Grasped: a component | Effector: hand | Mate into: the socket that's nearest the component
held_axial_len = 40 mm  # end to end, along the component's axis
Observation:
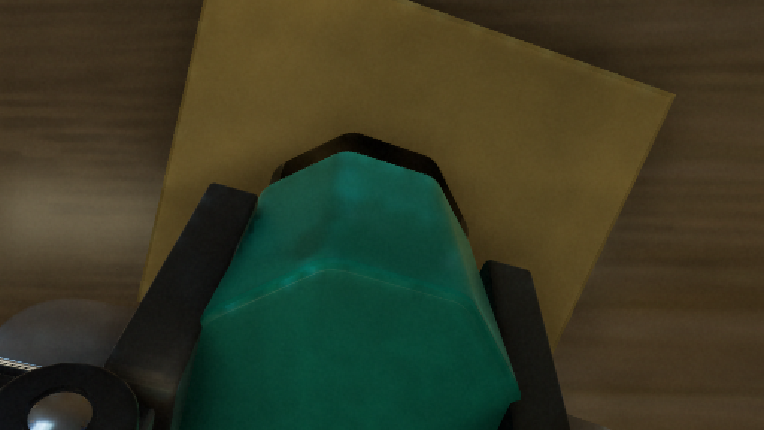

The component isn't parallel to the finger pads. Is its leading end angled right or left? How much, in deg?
right, 1°

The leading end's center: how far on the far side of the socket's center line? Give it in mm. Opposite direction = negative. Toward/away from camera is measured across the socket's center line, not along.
0.5

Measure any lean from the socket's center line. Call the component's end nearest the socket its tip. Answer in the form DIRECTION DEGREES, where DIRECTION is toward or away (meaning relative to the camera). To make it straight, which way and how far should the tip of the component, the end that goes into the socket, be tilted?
away 5
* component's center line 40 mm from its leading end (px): (345, 417)
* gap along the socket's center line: 9.0 mm
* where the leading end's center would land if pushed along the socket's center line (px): (360, 239)
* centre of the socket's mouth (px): (359, 237)
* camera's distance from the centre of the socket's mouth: 11.3 cm
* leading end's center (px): (356, 256)
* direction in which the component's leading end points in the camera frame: [-0.01, -0.40, 0.92]
